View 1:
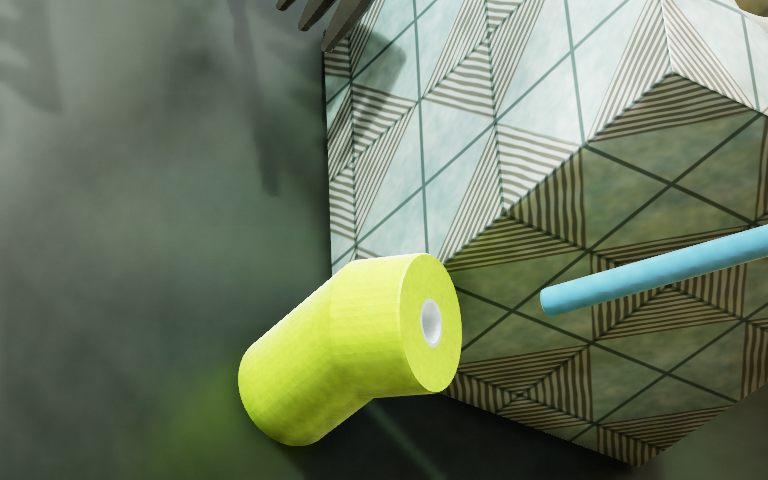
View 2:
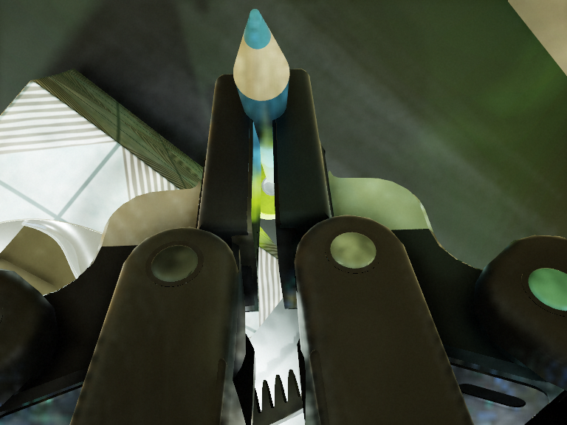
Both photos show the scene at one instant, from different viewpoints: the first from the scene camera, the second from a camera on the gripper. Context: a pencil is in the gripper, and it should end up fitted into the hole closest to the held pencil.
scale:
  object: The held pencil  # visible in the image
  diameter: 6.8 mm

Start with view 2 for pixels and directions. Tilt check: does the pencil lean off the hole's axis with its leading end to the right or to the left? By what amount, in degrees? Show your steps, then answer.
Leading end at (273, 176)
50 mm back along its center line: (271, 165)
If it were straight, that would be at (287, 145)
The difference has a component of 15.2 px to the left
At about 2.64 px/mm, that's 15.2 / 2.64 = 5.8 mm
Its back end leans asin(5.8 / 50) = 7° that way, so its leading end points to the right
Final answer: Right, 7 deg

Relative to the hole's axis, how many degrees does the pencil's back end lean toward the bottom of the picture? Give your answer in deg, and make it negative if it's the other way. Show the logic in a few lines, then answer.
Leading end at (273, 176)
50 mm back along its center line: (271, 165)
If it were straight, that would be at (287, 145)
The difference has a component of 20.7 px toward the bottom of the picture
At about 2.57 px/mm, that's 20.7 / 2.57 = 8.1 mm
Its back end leans asin(8.1 / 50) = 9° that way, so its leading end points toward the top of the picture
Final answer: 9

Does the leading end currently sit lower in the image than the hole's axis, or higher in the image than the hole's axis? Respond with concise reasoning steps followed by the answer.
Leading end at (273, 176), hole at (271, 185)
Gap along the axis ≈ 28.1 mm
Pushed straight in, it lands at (267, 188)
Its miss has a component of 3.0 px toward the bottom of the picture
Scale that way ≈ 1.75 px/mm
Offset = 3.0 / 1.75 = 1.7 mm
Final answer: Lower
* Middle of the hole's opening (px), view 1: (431, 322)
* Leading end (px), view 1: (543, 303)
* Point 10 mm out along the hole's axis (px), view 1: (469, 319)
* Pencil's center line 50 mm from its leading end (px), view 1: (753, 244)
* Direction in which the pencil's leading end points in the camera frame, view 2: [-0.02, -0.01, 1.00]
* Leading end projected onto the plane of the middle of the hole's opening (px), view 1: (434, 314)

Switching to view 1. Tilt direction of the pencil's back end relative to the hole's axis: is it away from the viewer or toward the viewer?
Away

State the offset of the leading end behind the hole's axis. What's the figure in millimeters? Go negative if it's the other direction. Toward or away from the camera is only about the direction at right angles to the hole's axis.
2.1

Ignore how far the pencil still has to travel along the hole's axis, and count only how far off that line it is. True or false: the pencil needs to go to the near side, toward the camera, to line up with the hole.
True
